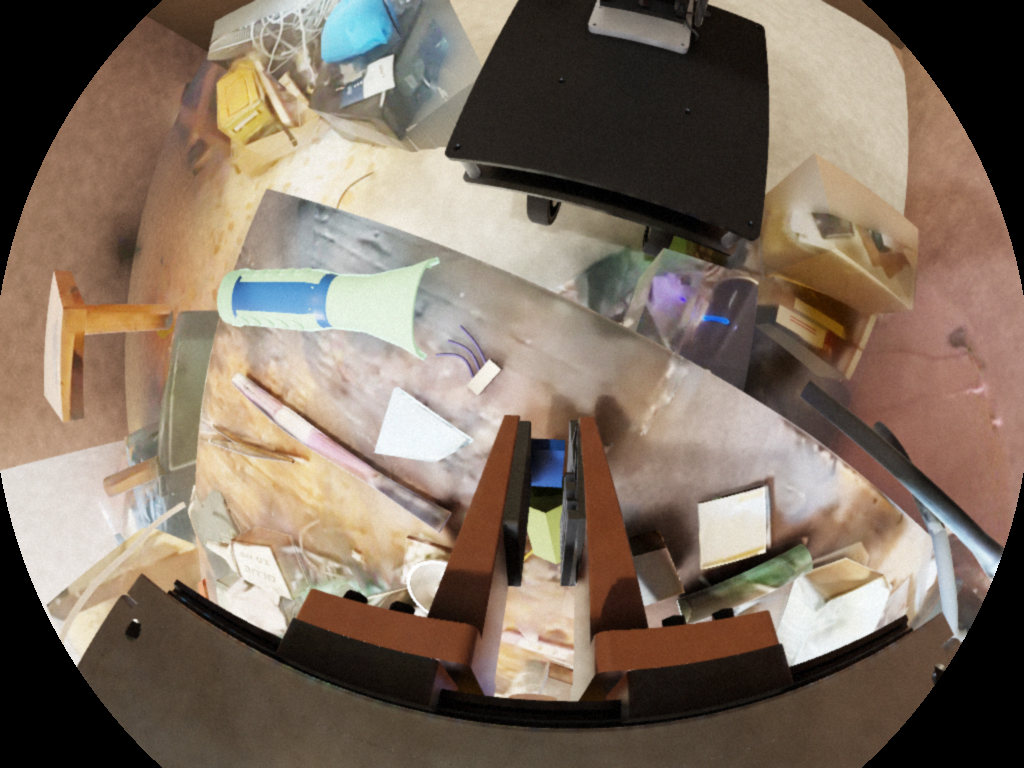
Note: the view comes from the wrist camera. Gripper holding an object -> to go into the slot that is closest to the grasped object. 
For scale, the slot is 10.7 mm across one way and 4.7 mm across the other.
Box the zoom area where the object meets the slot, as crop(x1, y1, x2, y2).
crop(480, 400, 610, 530)
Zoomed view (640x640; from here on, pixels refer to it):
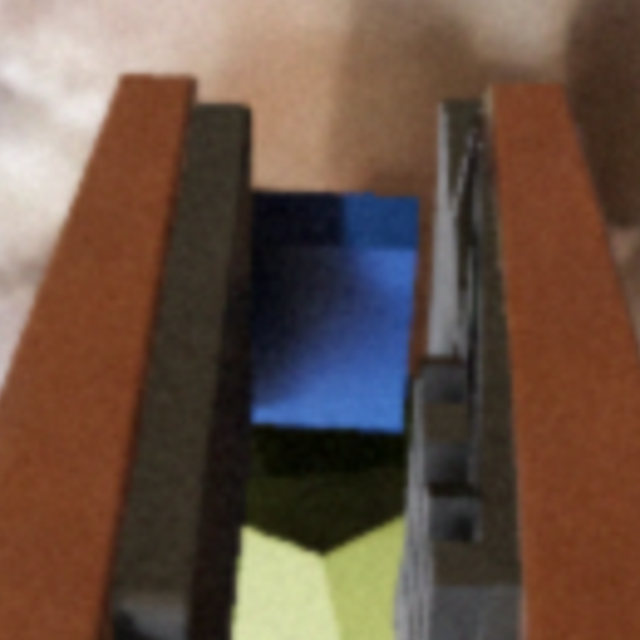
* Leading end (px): (324, 401)
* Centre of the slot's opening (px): (329, 448)
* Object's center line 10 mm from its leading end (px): (326, 306)
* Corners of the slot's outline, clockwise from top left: (253, 430), (408, 418), (408, 467), (247, 479)
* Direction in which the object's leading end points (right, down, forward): [0.06, 0.77, 0.64]
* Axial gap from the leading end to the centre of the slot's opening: 6.2 mm
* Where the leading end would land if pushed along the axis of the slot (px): (337, 468)
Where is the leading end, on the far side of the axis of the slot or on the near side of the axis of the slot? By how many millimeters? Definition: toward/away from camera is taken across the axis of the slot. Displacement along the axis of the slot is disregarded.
2.0 mm to the near side
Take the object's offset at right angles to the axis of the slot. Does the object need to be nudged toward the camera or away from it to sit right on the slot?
Away from it
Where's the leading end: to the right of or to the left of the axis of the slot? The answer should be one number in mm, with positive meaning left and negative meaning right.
-0.3
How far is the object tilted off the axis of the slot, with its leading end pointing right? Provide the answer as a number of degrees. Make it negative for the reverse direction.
-7
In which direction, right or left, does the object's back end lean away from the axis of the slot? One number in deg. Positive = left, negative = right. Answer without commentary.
-7
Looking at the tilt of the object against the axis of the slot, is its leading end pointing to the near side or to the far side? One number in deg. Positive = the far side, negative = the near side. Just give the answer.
13
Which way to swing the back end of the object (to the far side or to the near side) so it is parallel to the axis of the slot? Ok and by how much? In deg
13 deg to the far side
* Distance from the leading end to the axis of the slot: 2.0 mm
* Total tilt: 15 deg
